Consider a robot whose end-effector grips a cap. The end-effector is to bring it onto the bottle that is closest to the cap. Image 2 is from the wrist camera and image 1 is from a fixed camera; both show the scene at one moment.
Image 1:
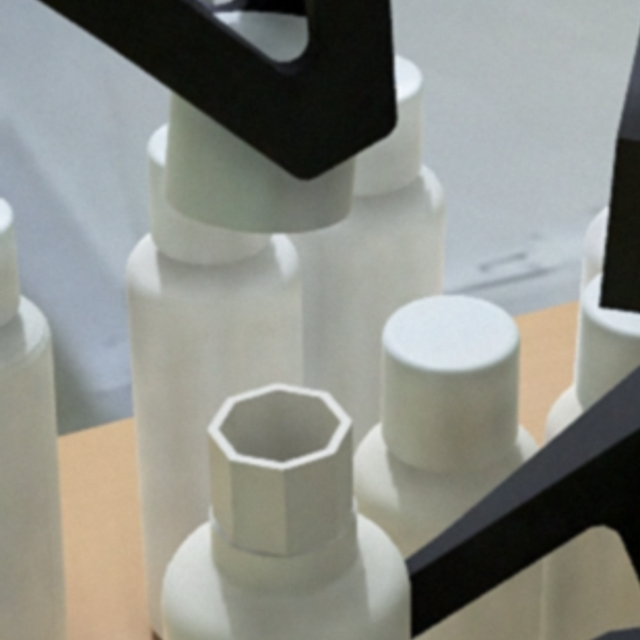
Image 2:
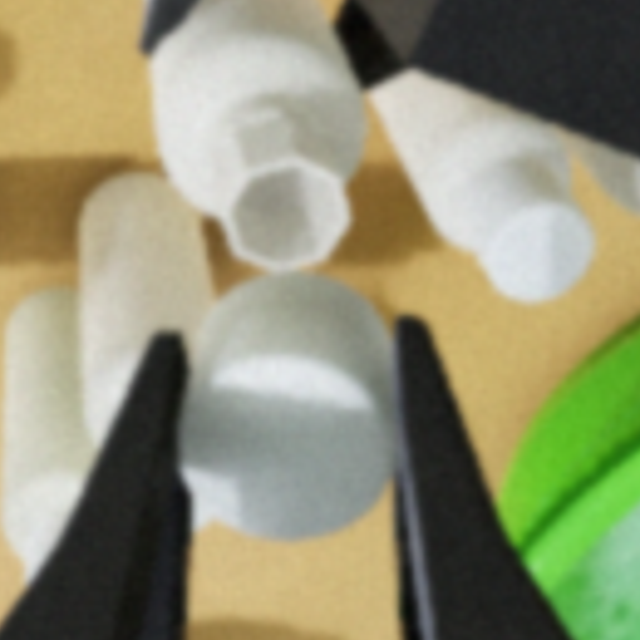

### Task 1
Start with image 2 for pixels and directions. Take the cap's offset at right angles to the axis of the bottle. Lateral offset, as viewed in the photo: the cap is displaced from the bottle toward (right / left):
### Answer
Left
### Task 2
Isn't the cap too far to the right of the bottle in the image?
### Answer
No
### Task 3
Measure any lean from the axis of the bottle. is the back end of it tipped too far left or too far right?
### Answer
left
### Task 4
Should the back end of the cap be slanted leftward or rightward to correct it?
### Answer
It should be slanted rightward.
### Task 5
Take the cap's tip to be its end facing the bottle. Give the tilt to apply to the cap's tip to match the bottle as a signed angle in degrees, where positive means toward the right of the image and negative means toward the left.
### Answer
-8°
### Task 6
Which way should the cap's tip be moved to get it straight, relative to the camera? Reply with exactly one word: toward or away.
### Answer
toward
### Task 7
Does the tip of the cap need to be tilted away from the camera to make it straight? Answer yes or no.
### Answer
no
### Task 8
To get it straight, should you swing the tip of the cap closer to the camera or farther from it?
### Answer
closer
